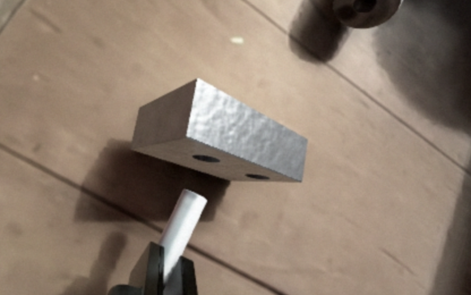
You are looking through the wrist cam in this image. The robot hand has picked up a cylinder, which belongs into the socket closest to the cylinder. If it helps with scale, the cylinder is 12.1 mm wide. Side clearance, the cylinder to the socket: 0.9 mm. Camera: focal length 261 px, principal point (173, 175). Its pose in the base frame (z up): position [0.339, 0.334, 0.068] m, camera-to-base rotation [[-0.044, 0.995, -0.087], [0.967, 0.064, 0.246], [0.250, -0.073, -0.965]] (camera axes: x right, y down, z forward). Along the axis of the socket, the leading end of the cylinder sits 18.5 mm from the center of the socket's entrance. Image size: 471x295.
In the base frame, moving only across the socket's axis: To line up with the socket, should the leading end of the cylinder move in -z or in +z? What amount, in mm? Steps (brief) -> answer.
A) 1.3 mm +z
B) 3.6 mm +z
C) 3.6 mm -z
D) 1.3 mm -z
Move right ≈ 1.9 mm, along [0.15, 0.93, 0.33]
Move away from the camera ≈ 4.5 mm, along [0.05, 0.33, -0.94]
z: 1.9 × 0.33 + 4.5 × -0.94 = -3.6 mm
Answer: C
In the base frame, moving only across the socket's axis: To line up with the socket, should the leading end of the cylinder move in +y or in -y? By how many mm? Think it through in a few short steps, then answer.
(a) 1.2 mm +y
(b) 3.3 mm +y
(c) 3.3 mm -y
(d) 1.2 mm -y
Move right ≈ 1.9 mm, along [0.15, 0.93, 0.33]
Move away from the camera ≈ 4.5 mm, along [0.05, 0.33, -0.94]
y: 1.9 × 0.93 + 4.5 × 0.33 = 3.3 mm
Answer: b
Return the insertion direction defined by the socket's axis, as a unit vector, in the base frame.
[-0.99, 0.16, 0.00]
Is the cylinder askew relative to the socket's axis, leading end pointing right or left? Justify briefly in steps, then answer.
Leading end at (195, 194)
30 mm back along its center line: (167, 253)
If it were straight, that would be at (183, 259)
The difference has a component of 16.8 px left
At about 2.2 px/mm, that's 16.8 / 2.2 = 7.6 mm
Its rear end leans asin(7.6 / 30) = 15° that way, so its leading end points right
Answer: Right
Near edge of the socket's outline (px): (206, 155)
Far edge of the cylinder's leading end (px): (195, 195)
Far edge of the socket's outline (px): (205, 161)
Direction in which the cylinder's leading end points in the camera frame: [0.44, -0.89, 0.11]
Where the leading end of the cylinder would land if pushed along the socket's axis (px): (202, 156)
